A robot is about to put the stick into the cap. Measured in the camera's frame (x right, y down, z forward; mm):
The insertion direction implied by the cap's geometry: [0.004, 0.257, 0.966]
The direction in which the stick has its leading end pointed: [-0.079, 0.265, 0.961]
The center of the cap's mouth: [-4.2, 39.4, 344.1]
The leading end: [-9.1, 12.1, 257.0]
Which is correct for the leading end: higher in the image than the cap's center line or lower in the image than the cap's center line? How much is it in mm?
3.9 mm higher
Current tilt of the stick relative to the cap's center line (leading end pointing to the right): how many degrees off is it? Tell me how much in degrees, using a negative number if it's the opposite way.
-5
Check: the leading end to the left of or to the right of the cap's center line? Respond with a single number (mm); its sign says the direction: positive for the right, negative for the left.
-4.5
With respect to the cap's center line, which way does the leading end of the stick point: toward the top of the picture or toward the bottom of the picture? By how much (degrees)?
0 degrees
